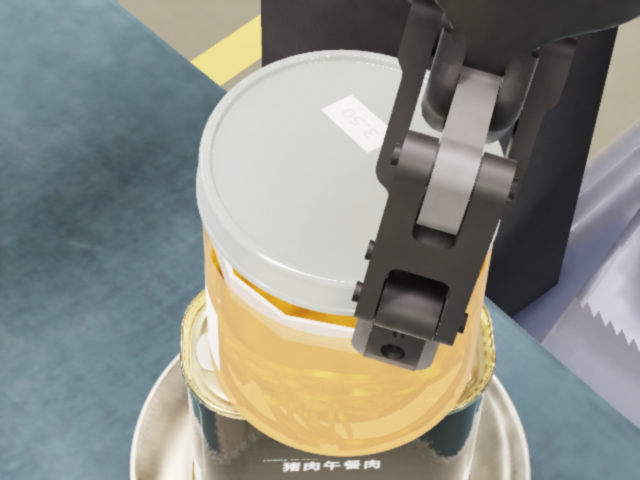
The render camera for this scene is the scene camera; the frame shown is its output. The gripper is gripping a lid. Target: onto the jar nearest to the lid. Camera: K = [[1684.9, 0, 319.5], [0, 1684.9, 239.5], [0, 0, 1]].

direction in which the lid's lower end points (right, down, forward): [-0.08, 0.60, 0.79]
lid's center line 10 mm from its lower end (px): (352, 167)
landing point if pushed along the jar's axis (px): (347, 216)
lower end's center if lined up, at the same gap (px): (349, 191)
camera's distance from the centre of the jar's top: 47.8 cm
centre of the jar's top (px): (348, 217)
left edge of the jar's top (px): (213, 209)
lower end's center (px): (349, 190)
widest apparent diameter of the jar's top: 270 px
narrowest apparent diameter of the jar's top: 215 px
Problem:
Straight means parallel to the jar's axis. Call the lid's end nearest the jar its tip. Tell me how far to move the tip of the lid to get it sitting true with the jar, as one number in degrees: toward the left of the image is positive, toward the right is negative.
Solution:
-3°
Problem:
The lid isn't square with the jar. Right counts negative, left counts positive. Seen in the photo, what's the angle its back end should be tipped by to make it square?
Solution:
3°
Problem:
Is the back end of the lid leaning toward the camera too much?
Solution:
No
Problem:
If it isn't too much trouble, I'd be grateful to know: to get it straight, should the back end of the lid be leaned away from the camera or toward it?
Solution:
Toward
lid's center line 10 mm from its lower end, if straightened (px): (350, 168)
